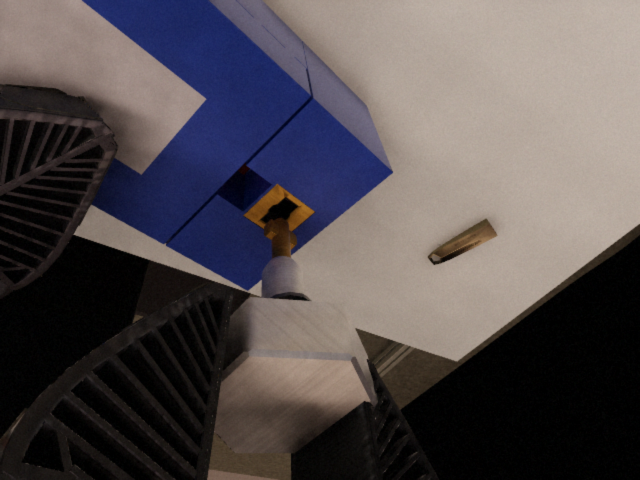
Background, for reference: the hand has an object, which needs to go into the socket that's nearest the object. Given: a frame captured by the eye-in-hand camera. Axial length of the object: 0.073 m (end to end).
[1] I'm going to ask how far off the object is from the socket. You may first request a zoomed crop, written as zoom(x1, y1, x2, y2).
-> zoom(190, 160, 330, 300)
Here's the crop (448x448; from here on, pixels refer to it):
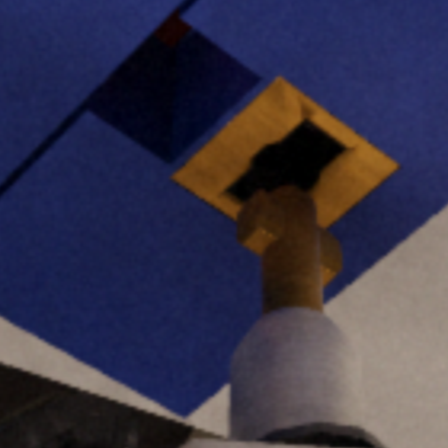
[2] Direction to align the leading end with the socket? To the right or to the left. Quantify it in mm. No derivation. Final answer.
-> left, 0.1 mm
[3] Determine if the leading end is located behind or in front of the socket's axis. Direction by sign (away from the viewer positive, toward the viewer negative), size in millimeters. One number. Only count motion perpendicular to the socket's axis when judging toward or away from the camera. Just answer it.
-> 0.5
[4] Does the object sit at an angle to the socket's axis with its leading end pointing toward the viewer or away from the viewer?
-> away
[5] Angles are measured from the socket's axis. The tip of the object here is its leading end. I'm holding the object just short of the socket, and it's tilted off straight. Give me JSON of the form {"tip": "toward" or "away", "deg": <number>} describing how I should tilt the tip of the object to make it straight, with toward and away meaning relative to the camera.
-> {"tip": "toward", "deg": 5}
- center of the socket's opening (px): [286, 172]
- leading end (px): [287, 195]
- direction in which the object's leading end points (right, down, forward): [-0.10, -0.59, 0.80]
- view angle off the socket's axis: 38°
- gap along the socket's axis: 3.3 mm
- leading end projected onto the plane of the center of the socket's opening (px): [286, 176]
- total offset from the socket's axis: 0.5 mm
